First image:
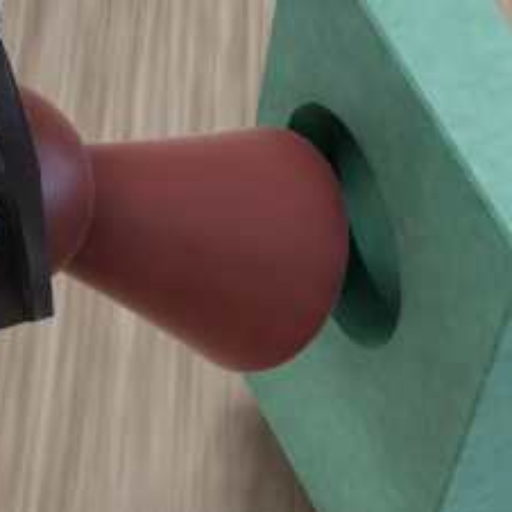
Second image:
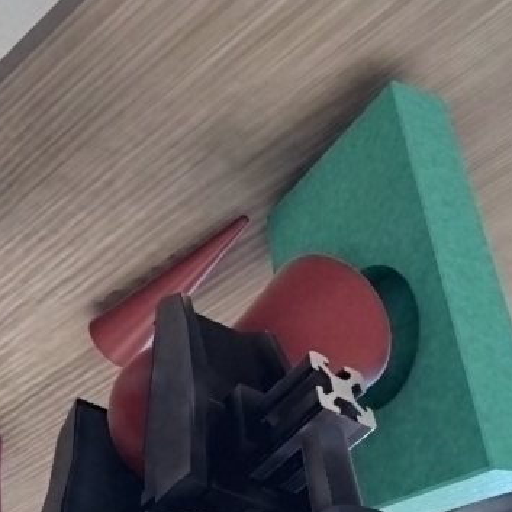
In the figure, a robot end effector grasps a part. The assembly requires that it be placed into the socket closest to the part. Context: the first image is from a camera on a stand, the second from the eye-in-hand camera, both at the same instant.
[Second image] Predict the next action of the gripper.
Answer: Swing the part's rear end 26° toward the top of the picture and 20° away from the viewer, pivoting on its leading end. Move the part 2.5 mm toward the bottom of the picture. Then guide it straight in.
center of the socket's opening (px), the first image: [340, 227]
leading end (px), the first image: [265, 252]
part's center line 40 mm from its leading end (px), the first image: [58, 214]
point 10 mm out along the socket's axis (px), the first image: [282, 243]
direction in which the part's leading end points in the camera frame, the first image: [0.57, 0.06, 0.82]
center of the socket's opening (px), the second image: [367, 337]
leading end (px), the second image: [330, 321]
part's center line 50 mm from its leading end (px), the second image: [193, 394]
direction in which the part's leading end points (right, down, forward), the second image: [0.75, -0.28, 0.60]
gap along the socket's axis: 12.2 mm
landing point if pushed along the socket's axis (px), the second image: [367, 328]
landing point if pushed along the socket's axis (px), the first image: [335, 232]

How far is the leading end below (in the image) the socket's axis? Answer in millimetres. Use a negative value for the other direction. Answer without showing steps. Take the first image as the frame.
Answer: 0.6

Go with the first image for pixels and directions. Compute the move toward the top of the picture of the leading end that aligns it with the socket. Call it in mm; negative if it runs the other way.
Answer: 0.6
